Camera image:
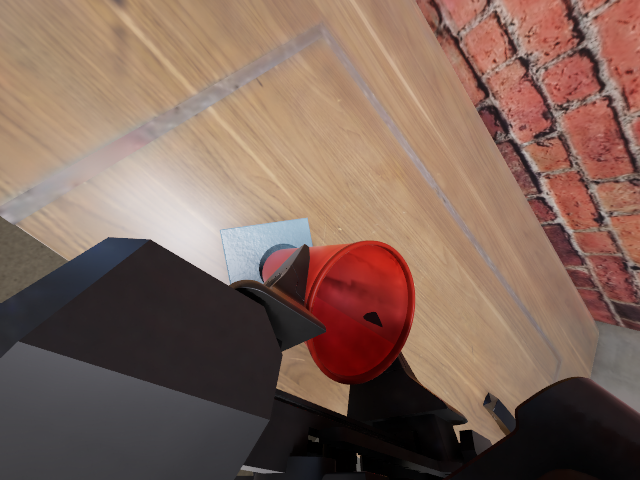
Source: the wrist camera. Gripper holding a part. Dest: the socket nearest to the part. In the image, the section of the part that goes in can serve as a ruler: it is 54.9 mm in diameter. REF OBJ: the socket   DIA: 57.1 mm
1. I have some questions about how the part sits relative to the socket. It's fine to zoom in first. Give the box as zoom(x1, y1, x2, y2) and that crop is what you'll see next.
zoom(230, 160, 400, 330)
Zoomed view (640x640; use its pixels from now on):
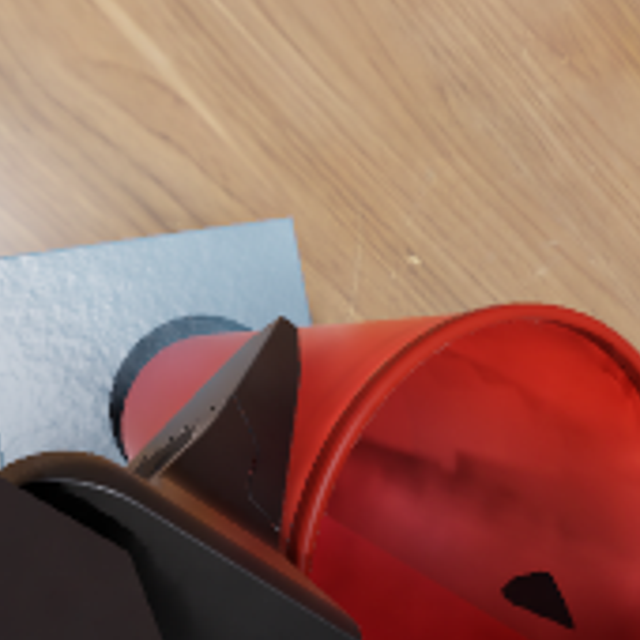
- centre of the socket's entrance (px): [203, 404]
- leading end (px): [206, 418]
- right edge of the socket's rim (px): [289, 402]
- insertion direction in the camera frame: [-0.39, 0.06, 0.92]
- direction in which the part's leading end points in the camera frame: [-0.49, -0.01, 0.87]
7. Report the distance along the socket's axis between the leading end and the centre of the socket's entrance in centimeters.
Hard to tell from nearly end-on: roughly 0.40 to 2.90 cm. A side view would settle it.
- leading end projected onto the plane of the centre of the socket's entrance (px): [199, 416]
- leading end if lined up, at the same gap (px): [210, 407]
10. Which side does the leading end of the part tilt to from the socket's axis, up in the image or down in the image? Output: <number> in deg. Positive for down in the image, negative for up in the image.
-4
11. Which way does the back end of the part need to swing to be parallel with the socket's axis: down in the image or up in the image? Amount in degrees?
up, 4 degrees
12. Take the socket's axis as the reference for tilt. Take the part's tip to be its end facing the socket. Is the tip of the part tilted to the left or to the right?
The tip is tilted to the left.
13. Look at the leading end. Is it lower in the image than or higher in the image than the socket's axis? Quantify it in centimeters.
lower, 0.34 cm
